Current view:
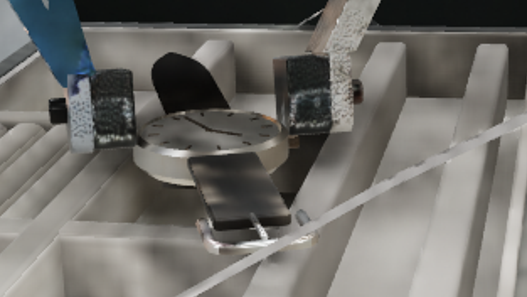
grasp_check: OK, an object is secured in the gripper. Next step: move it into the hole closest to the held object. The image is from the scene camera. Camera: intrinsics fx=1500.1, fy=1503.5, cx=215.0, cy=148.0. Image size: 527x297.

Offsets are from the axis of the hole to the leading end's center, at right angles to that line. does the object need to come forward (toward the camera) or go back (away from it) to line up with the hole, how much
back, 4 mm

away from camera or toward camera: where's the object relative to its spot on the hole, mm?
toward camera, 4 mm

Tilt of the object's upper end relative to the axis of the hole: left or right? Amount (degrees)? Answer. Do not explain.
Right, 1 degree

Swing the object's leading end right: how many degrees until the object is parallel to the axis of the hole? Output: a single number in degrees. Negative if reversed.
1

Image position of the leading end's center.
x=211, y=163

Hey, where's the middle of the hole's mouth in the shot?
x=211, y=170

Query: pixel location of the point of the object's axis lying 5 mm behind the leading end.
x=210, y=142

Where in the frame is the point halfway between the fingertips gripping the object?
x=209, y=141

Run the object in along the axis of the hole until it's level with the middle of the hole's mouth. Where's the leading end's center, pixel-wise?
x=211, y=175

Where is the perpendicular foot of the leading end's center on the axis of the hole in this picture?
x=211, y=158
